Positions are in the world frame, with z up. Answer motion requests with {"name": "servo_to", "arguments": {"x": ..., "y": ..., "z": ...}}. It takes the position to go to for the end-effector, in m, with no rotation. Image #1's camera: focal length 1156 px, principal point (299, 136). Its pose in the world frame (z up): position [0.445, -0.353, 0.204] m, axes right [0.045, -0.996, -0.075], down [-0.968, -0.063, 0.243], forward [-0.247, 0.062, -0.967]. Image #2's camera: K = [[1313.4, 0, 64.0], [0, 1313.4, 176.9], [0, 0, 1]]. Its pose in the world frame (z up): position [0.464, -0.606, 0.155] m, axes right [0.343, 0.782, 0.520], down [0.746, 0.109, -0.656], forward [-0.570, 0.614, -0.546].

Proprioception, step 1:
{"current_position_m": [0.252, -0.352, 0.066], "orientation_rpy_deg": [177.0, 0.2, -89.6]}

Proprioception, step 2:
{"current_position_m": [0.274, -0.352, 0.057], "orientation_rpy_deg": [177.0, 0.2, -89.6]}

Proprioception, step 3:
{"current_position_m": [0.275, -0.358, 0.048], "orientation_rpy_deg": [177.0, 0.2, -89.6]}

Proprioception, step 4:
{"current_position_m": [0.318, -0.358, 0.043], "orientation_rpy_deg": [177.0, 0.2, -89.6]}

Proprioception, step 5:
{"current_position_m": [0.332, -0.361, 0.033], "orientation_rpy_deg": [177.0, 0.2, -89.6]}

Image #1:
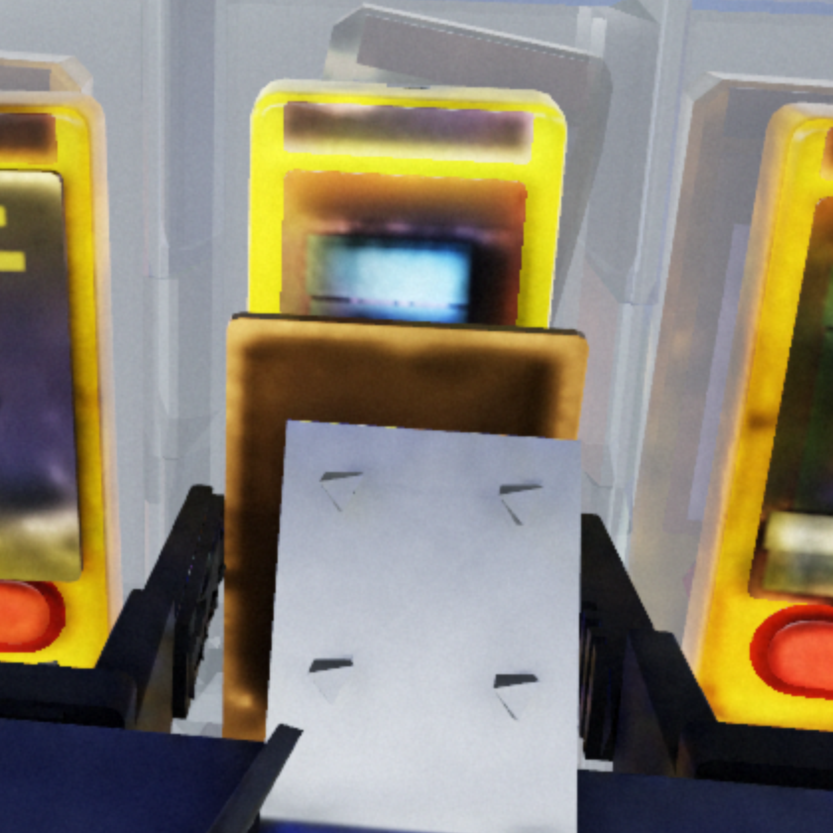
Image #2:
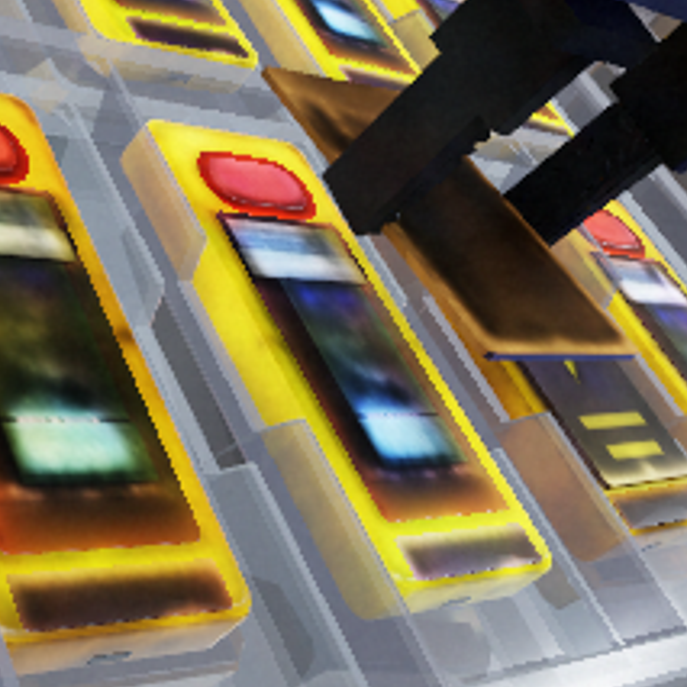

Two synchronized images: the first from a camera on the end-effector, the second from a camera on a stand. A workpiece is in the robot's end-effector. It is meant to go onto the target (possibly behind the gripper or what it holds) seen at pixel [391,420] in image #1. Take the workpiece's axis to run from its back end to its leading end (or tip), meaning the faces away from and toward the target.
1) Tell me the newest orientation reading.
[177.0, 0.2, -89.6]

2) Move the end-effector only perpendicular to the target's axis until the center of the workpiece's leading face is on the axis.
{"name": "servo_to", "arguments": {"x": 0.336, "y": -0.361, "z": 0.033}}

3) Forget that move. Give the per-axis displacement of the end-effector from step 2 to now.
[0.058, -0.009, -0.024]
